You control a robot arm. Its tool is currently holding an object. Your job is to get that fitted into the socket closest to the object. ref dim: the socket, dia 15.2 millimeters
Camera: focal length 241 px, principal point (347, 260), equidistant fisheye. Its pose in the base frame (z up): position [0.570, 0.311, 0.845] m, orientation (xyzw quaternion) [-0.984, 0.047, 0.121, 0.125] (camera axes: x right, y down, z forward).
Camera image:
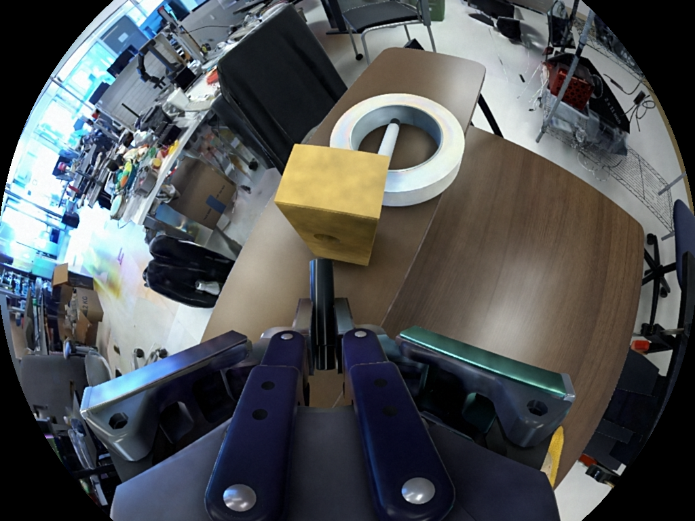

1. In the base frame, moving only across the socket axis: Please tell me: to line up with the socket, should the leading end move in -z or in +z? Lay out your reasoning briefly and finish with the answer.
Move right ≈ 0.1 mm, along [0.88, -0.25, -0.39]
Move away from the camera ≈ 2.3 mm, along [-0.38, 0.11, -0.92]
z: 0.1 × -0.39 + 2.3 × -0.92 = -2.2 mm
Final answer: -z
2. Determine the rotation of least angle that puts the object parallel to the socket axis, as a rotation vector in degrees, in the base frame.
[3, -1, -16]
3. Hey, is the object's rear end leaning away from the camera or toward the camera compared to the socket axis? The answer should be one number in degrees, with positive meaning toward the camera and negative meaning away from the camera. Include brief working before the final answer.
If it were straight, the object would be seen about 81° from end-on
It's seen about 72° from end-on
Its rear end leans 81 - 72 = 9° toward the camera, so its leading end points away from the camera
Final answer: 9
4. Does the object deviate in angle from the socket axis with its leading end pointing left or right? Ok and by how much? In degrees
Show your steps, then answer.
Leading end at (321, 262)
50 mm back along its center line: (325, 361)
If it were straight, that would be at (301, 356)
The difference has a component of 23.9 px right
At about 2.03 px/mm, that's 23.9 / 2.03 = 11.8 mm
Its rear end leans asin(11.8 / 50) = 14° that way, so its leading end points left
Final answer: 14° left
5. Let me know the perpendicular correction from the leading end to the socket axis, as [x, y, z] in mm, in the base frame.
[-0.8, 0.2, -2.2]
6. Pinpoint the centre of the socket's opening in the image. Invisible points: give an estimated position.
(327, 238)
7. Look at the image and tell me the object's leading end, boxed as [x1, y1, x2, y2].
[310, 258, 333, 265]
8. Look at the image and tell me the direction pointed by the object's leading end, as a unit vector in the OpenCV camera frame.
[-0.05, -0.95, 0.32]
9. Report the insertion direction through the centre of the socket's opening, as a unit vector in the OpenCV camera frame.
[0.21, -0.96, 0.18]
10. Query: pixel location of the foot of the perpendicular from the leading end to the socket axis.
(321, 262)
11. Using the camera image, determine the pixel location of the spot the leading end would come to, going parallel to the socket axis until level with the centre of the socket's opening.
(327, 237)
